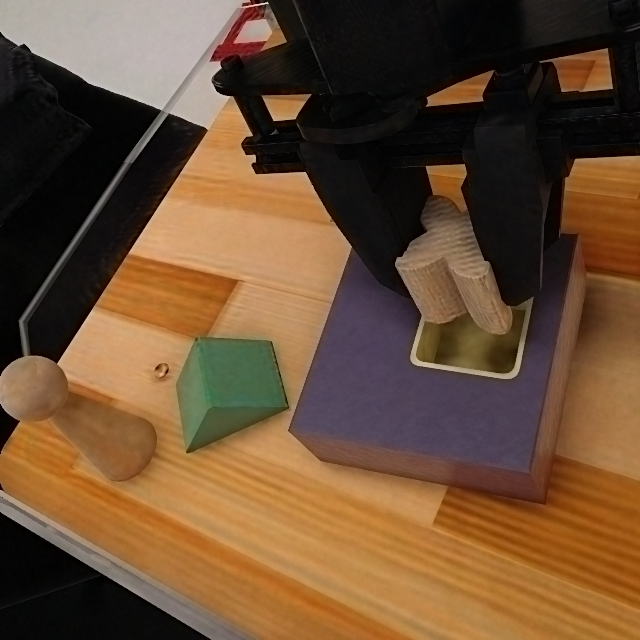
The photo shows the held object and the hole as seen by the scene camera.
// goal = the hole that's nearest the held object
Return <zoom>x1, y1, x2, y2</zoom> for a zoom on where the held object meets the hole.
<zoom>360, 180, 620, 440</zoom>
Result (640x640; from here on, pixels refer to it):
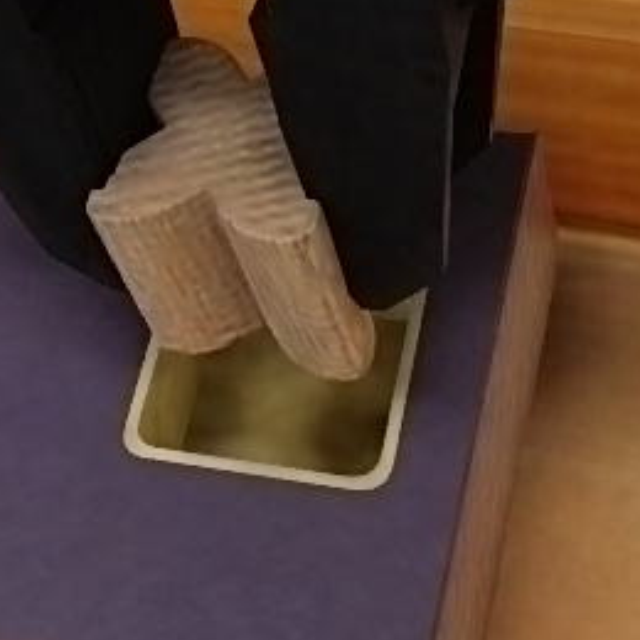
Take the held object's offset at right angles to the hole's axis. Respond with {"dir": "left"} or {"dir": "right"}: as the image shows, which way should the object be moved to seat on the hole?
{"dir": "left"}
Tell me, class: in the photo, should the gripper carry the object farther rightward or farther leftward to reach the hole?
It should carry it farther leftward.
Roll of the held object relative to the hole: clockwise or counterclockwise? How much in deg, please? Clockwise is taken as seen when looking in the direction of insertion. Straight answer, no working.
5° clockwise
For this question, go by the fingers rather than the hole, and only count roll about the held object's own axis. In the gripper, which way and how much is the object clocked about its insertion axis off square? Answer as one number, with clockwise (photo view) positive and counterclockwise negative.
3°
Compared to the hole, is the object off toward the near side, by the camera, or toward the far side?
Toward the far side, 3.7 mm.
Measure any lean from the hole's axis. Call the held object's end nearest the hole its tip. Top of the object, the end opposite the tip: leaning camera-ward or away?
Away
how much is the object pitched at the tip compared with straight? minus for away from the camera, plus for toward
+5°
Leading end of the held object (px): [289, 273]
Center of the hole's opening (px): [277, 352]
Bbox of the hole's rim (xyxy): [130, 240, 426, 479]
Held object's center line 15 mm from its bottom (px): [253, 189]
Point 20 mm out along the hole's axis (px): [235, 258]
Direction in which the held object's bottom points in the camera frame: [0.41, 0.56, 0.72]
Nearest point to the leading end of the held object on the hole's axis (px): [261, 315]
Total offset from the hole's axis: 6.0 mm
